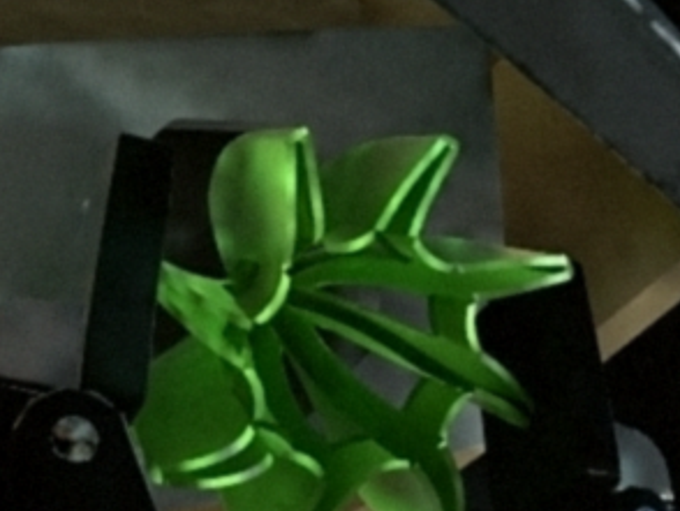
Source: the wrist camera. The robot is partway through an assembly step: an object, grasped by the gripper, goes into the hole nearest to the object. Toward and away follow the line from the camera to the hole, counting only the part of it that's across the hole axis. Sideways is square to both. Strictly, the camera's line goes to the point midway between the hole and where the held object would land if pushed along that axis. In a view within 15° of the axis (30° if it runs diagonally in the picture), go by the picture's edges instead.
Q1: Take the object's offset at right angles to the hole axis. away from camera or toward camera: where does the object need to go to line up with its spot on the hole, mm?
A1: toward camera, 2.4 mm
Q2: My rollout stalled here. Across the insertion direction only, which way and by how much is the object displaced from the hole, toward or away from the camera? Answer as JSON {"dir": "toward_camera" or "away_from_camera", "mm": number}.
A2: {"dir": "away_from_camera", "mm": 2.4}
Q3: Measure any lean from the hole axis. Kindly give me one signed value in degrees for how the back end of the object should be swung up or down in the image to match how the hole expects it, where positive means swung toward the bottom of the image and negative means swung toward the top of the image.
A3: -3.6°
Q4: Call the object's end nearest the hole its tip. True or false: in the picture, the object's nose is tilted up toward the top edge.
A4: True
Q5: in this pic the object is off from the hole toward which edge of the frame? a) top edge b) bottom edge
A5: b
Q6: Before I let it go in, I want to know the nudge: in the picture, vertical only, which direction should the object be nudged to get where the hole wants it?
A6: Up
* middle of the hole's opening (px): (234, 282)
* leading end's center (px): (254, 293)
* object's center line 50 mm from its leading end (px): (378, 366)
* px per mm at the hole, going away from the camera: 5.5
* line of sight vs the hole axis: 18.2°
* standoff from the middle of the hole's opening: 5.2 mm
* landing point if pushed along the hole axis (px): (245, 290)
